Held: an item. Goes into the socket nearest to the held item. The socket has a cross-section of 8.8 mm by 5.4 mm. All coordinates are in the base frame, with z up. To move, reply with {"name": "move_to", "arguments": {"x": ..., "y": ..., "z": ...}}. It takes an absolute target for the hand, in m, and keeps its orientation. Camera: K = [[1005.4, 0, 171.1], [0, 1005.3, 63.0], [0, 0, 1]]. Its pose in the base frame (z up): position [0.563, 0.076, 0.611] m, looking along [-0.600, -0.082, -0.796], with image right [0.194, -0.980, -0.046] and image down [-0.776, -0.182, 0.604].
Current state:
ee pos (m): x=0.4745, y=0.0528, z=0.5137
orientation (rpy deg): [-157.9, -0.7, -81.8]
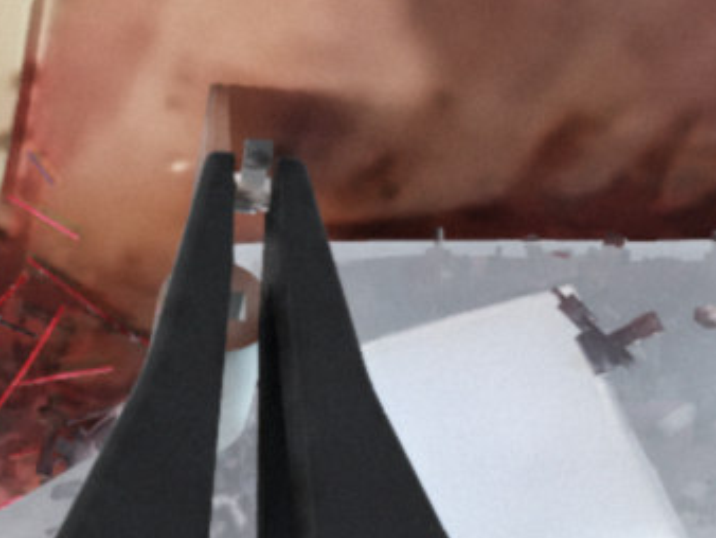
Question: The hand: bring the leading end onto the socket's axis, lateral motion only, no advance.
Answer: {"name": "move_to", "arguments": {"x": 0.4744, "y": 0.0538, "z": 0.5134}}
